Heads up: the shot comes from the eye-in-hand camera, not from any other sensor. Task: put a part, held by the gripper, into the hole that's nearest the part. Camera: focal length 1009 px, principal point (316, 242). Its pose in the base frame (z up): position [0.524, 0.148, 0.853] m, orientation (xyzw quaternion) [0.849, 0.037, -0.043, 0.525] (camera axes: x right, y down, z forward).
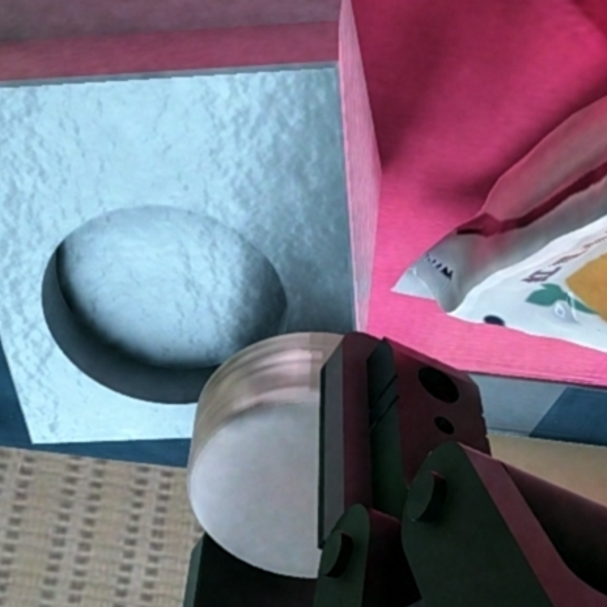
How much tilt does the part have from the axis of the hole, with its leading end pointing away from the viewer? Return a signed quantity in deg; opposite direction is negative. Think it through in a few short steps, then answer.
Leading end at (315, 426)
10 mm back along its center line: (313, 468)
If it were straight, that would be at (313, 468)
The difference has a component of 0.4 px toward the viewer
At about 4.52 px/mm, that's 0.4 / 4.52 = 0.1 mm
Its back end leans asin(0.1 / 10) = 1° that way, so its leading end points away from the viewer
Final answer: 1
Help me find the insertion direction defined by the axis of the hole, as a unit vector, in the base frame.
[-0.06, -0.52, -0.85]
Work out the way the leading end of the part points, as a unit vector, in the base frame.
[-0.06, -0.53, -0.85]
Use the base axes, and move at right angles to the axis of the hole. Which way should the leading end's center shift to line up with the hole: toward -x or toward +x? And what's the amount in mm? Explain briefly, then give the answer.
Move to the right ≈ -28.0 mm, along [1.00, -0.10, -0.01]
Move away from the viewer ≈ -12.2 mm, along [-0.07, -0.85, 0.52]
x: -28.0 × 1.0 + -12.2 × -0.07 = -27.1 mm
Final answer: 27.1 mm -x
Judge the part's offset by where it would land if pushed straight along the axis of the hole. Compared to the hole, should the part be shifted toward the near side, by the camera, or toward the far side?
Toward the near side, 12.2 mm.
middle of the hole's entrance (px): (164, 310)
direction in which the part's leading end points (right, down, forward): [0.03, -0.53, 0.85]
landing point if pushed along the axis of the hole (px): (316, 386)
